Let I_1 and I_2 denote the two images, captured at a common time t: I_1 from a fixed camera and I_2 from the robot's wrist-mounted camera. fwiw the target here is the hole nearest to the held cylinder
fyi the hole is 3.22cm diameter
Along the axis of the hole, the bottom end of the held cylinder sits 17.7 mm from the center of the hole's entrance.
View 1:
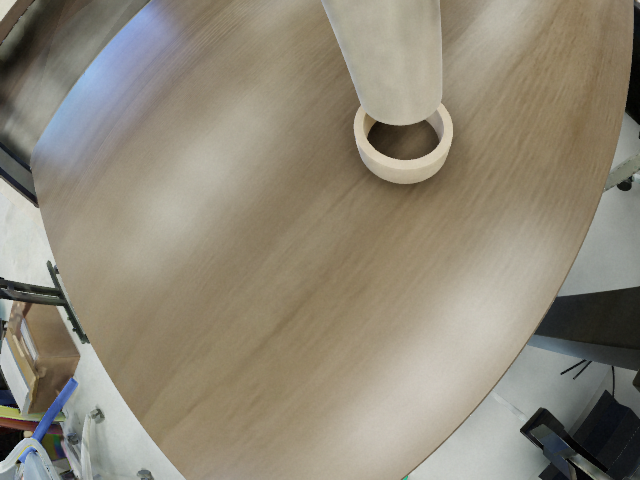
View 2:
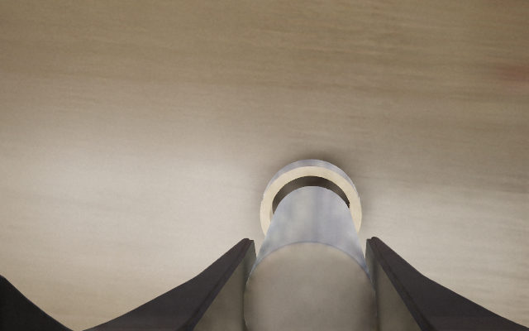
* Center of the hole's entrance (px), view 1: (403, 124)
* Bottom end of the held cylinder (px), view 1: (400, 93)
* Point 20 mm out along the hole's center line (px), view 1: (403, 92)
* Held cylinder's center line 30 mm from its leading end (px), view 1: (388, 26)
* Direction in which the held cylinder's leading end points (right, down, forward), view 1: [0.31, 0.24, 0.92]
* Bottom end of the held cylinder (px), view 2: (312, 225)
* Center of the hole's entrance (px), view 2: (310, 215)
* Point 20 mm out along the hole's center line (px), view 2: (310, 231)
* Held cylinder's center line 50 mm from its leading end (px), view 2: (311, 261)
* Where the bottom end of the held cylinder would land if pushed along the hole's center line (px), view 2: (312, 211)
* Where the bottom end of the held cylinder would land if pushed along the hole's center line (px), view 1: (400, 121)
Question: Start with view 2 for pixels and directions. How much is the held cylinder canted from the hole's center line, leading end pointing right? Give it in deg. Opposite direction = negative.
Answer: 1
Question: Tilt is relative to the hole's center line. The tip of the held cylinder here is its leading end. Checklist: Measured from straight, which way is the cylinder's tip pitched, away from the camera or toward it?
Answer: The tip is pitched 5° away from the camera.
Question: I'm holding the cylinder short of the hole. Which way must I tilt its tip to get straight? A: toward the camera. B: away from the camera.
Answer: A
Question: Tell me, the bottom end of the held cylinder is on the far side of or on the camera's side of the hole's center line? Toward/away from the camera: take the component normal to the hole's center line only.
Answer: Camera's side
